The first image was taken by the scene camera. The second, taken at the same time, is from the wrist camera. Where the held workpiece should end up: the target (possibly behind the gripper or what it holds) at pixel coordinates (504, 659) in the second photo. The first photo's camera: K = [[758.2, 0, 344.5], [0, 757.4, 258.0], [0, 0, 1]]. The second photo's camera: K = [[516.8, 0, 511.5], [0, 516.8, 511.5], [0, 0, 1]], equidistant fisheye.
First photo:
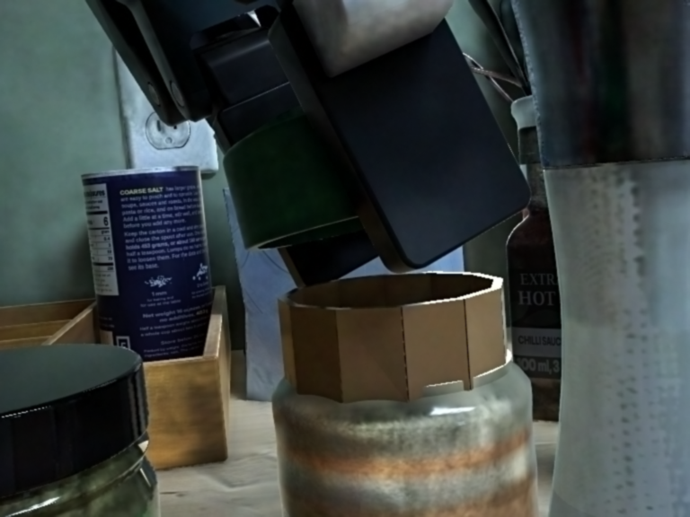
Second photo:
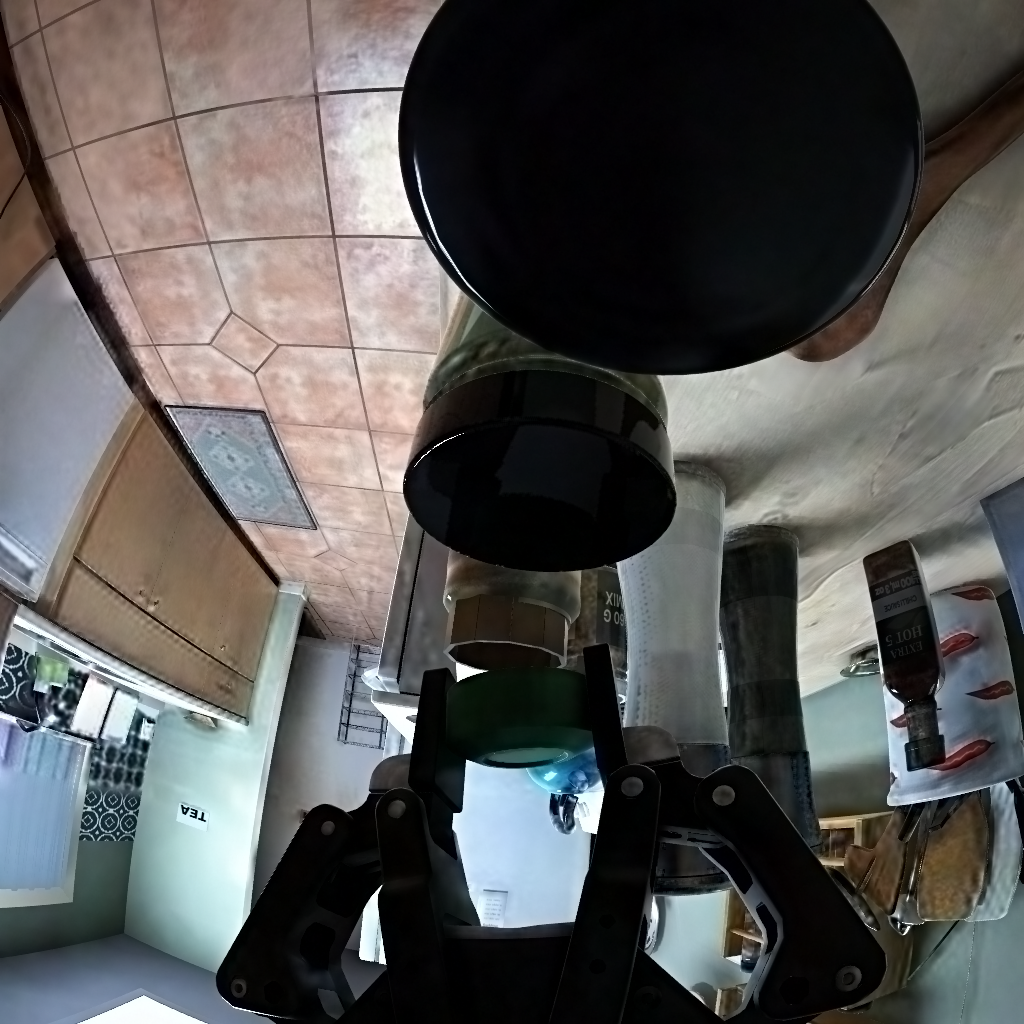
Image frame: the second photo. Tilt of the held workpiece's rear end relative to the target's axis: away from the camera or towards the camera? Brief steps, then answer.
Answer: Leading end at [521, 694]
10 mm back along its center line: [523, 728]
If it were straight, that would be at [517, 729]
The difference has a component of 0.7 px towards the camera
At about 0.51 px/mm, that's 0.7 / 0.51 = 1.4 mm
Its rear end leans asin(1.4 / 10) = 8° that way, so its leading end points away from the camera
So: Towards
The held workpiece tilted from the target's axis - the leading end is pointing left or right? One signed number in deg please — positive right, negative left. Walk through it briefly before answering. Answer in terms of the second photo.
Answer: Leading end at [521, 694]
10 mm back along its center line: [523, 728]
If it were straight, that would be at [517, 729]
The difference has a component of 5.0 px right
At about 3.74 px/mm, that's 5.0 / 3.74 = 1.3 mm
Its rear end leans asin(1.3 / 10) = 7° that way, so its leading end points left
So: -7
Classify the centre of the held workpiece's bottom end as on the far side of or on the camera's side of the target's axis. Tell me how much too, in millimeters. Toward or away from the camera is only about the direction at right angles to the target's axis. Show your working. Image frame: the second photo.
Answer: The second photo: leading end at [521, 694], target at [504, 659]
The first photo: leading end at [368, 222], target at [390, 288]
Let g be the gap along the axis, d the offset away from the second photo's camera, and s the offset to the right in the second photo
s ≈ 5.4 mm
In the second photo it looks 9.3 mm out along the axis: 0.96 g + 0.27 d - 0.01 s = 9.3
In the first photo it looks -2.7 mm across the axis (right is positive): 0.99 d - 0.13 s = -2.7
Solving: g = 10.3 mm, d = -2.0 mm
So: 2.0 mm to the camera's side
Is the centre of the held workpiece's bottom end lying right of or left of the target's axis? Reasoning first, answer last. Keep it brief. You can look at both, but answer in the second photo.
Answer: Leading end at [521, 694], target at [504, 659]
Gap along the axis ≈ 10.2 mm
Pushed straight on, it lands at [524, 659]
Its miss has a component of 19.1 px right
Scale that way ≈ 3.54 px/mm
Offset = 19.1 / 3.54 = 5.4 mm
So: Right
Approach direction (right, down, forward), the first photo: [0.08, 0.99, 0.11]
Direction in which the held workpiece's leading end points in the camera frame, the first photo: [0.23, 0.97, -0.02]
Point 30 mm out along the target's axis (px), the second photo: [494, 763]
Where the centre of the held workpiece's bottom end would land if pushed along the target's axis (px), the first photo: [373, 284]
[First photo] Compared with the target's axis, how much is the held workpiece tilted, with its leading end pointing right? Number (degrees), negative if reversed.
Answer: 9
